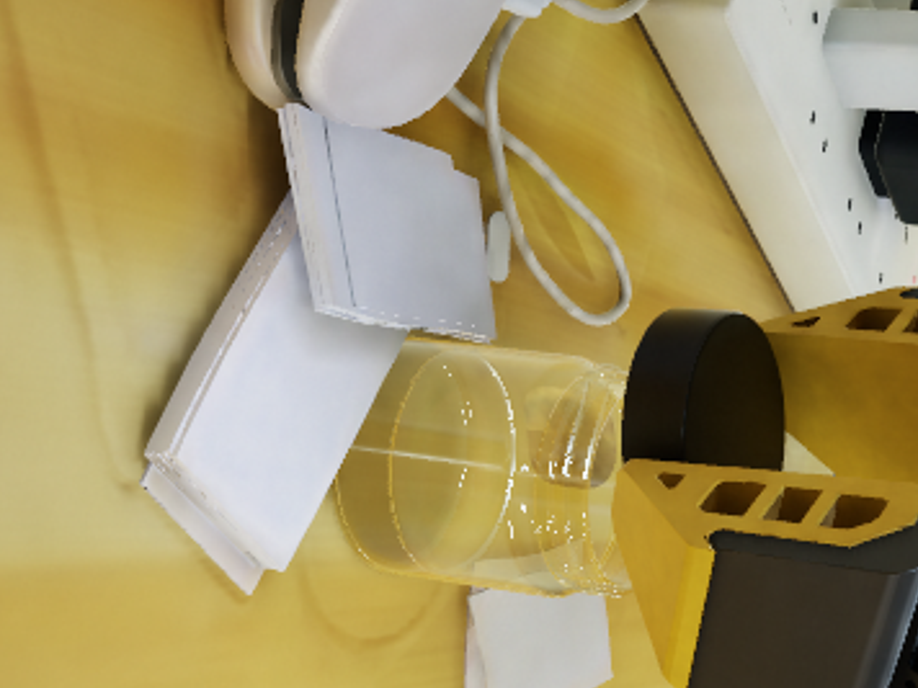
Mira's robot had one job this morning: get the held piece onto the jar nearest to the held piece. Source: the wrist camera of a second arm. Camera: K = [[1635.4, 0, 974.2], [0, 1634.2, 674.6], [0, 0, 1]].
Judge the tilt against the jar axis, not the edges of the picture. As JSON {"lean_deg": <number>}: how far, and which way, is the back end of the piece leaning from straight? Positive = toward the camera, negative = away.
{"lean_deg": 2.3}

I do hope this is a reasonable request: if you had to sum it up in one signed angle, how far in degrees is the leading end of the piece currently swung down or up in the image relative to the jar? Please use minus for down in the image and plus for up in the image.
-2.6°

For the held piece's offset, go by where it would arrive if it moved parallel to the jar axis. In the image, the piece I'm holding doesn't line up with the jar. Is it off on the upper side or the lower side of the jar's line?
upper
